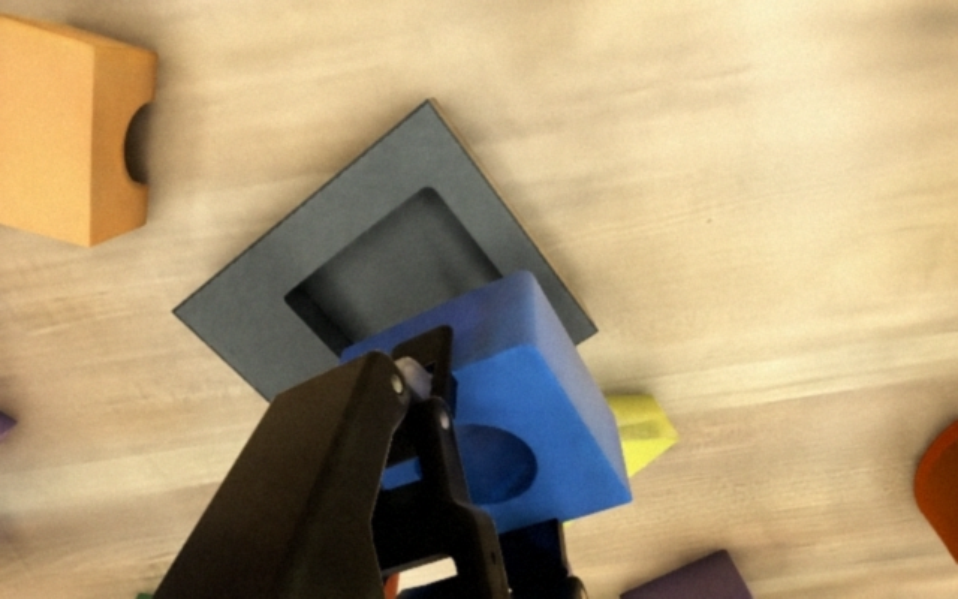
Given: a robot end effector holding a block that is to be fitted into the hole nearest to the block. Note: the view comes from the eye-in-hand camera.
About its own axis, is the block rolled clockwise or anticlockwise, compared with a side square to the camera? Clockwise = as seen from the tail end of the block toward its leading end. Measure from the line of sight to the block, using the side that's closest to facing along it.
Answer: Anticlockwise

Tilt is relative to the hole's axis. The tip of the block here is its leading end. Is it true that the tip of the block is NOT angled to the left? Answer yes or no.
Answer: yes

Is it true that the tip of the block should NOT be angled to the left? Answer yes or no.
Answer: no

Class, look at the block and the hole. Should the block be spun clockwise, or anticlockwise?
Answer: anticlockwise

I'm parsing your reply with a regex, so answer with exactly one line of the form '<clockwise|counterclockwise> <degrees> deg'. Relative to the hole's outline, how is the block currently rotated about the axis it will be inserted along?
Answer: clockwise 8 deg

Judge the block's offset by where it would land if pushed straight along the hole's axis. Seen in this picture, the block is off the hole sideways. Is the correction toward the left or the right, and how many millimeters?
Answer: Toward the left, 28.9 mm

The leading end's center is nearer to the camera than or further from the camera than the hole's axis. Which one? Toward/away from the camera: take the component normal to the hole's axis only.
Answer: Further

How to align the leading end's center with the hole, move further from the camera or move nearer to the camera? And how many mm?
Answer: Nearer, 10.2 mm

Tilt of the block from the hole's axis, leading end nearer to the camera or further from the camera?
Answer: Nearer
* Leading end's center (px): (481, 384)
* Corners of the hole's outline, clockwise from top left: (279, 297), (428, 181), (545, 330), (403, 424)
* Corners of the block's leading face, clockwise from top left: (338, 349), (527, 264), (616, 416), (447, 472)
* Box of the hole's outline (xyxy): [279, 181, 545, 424]
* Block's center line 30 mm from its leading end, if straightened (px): (483, 433)
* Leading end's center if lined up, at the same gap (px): (405, 353)
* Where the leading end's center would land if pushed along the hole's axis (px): (479, 341)
